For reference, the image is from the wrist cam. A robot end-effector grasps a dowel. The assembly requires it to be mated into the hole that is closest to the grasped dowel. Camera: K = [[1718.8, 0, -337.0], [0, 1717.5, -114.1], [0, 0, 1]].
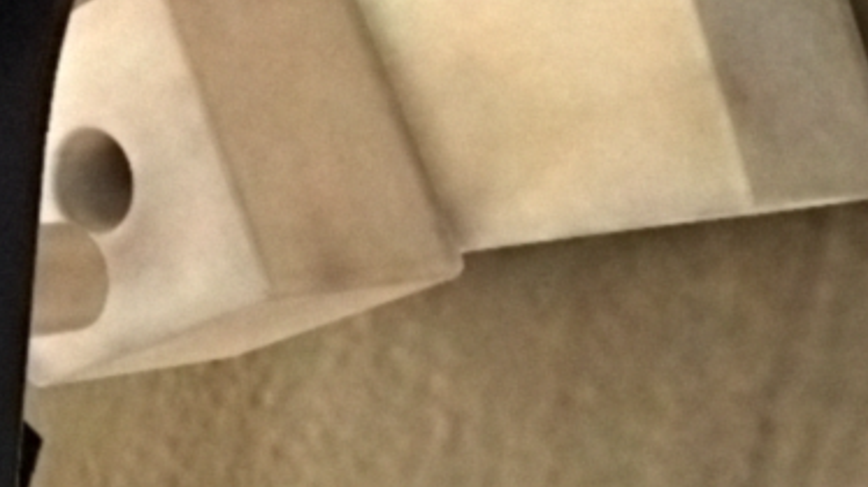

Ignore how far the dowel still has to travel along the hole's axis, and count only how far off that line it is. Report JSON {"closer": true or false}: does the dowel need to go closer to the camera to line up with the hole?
{"closer": false}
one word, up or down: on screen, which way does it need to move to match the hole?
up
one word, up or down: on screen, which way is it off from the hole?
down
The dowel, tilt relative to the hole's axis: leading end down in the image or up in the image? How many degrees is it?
1° up
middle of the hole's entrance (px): [88, 181]
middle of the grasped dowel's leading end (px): [70, 275]
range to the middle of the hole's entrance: 16.3 cm
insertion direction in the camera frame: [0.83, 0.06, 0.56]
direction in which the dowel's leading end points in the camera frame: [0.83, 0.04, 0.56]
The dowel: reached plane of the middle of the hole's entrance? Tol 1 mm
no
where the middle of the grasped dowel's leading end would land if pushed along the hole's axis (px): [125, 270]
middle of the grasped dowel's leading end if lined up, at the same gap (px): [34, 184]
